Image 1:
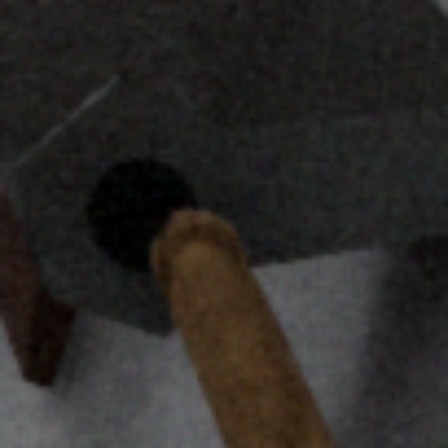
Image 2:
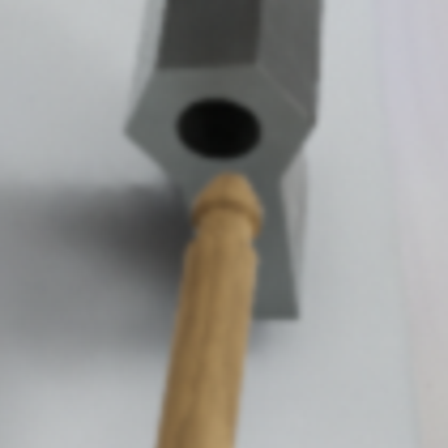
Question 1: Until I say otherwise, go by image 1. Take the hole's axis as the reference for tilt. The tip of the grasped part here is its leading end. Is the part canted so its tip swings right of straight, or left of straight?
Right

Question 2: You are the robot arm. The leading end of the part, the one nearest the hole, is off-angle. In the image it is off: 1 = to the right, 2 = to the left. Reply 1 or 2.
1

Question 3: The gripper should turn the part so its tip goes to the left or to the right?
So the tip goes to the left.

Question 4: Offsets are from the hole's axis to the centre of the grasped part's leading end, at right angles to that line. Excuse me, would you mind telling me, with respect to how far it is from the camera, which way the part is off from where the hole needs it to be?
Too near the camera

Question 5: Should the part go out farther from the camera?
Yes

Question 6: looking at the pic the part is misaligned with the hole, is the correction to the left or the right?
to the left

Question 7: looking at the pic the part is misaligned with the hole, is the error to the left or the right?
to the right
